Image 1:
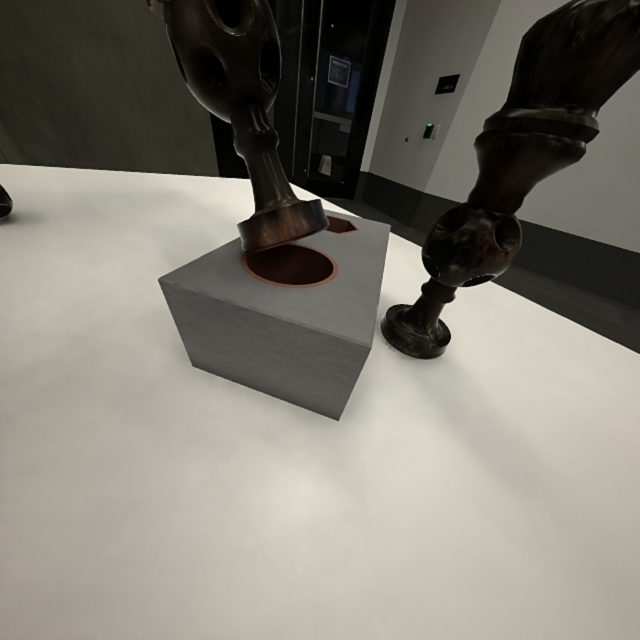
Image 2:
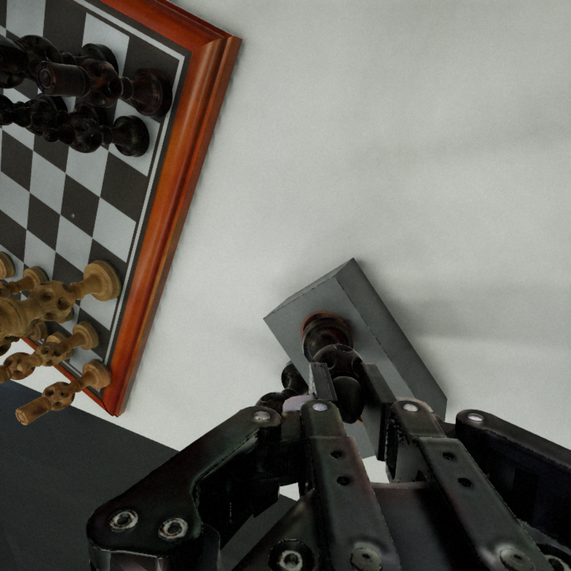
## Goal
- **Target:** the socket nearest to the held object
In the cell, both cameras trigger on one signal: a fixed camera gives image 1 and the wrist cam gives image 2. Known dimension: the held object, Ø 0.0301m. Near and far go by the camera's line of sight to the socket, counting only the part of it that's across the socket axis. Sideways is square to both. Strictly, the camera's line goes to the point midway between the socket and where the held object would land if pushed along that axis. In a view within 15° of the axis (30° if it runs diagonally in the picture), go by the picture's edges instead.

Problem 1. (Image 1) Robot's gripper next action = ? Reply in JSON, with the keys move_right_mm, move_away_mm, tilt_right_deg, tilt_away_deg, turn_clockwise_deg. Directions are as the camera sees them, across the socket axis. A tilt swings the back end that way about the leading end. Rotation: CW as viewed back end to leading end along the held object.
{"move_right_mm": 1.6, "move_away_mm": -1.7, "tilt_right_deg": 22, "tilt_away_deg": -18, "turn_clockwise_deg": 0}
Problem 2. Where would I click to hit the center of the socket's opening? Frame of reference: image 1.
(291, 261)
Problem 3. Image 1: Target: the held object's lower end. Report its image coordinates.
(287, 240)
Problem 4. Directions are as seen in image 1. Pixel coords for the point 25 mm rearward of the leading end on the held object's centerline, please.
(259, 153)
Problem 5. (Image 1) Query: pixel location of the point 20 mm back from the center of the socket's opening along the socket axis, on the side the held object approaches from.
(295, 199)
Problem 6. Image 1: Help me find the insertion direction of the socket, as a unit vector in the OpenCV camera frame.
[-0.14, 0.75, 0.64]
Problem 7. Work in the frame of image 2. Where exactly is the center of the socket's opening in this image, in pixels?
(326, 336)
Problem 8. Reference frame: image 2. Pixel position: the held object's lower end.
(326, 341)
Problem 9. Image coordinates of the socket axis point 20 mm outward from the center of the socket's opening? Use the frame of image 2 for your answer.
(314, 351)
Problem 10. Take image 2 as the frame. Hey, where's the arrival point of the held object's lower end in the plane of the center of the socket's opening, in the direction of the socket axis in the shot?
(330, 336)
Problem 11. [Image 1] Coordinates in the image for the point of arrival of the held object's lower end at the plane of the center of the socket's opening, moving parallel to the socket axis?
(287, 259)
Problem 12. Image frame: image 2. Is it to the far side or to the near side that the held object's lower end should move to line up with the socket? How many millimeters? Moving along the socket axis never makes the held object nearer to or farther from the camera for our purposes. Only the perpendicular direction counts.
2 mm to the far side
